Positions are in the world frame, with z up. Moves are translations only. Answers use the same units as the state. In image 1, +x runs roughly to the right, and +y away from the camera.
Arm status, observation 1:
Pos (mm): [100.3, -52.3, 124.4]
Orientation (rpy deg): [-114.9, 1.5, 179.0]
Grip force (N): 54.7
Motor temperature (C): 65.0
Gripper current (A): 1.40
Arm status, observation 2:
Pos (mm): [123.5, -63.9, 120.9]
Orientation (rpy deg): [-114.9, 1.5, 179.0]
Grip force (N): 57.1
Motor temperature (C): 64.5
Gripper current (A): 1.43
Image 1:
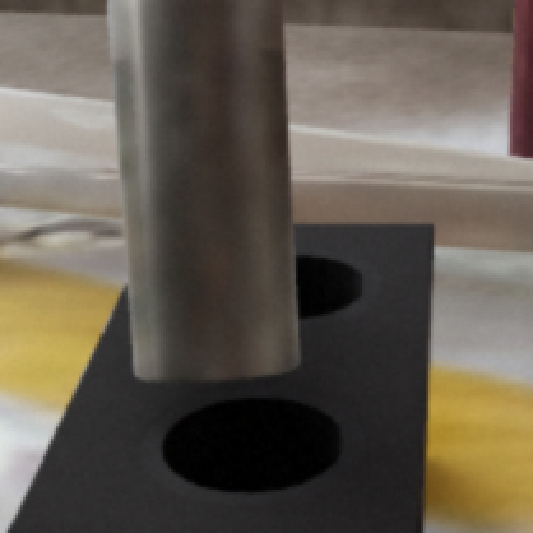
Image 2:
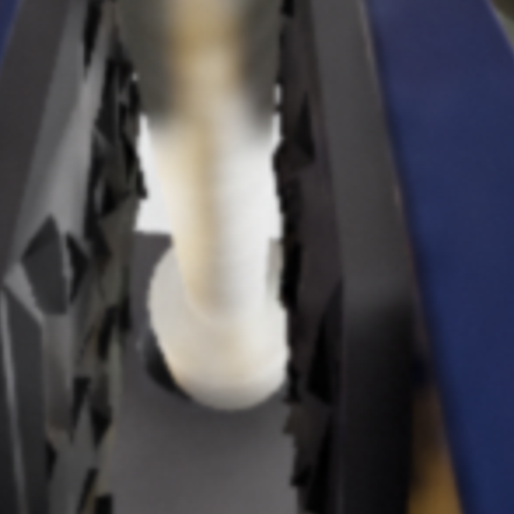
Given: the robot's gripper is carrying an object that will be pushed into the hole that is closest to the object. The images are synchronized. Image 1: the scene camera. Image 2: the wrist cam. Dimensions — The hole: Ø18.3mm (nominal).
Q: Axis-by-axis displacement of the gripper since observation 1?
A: [23.2, -11.6, -3.5]

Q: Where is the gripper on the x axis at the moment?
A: 123.5 mm

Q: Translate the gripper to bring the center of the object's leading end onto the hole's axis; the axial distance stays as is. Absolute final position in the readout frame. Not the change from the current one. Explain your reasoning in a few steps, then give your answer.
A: Now at [123.5, -63.9, 120.9]
Move by [3.4, -4.4, 0.0]
x: 123.5 + 3.4 = 126.9
y: -63.9 - 4.4 = -68.3
z: 120.9 + 0.0 = 120.9
=> [126.9, -68.3, 120.9]
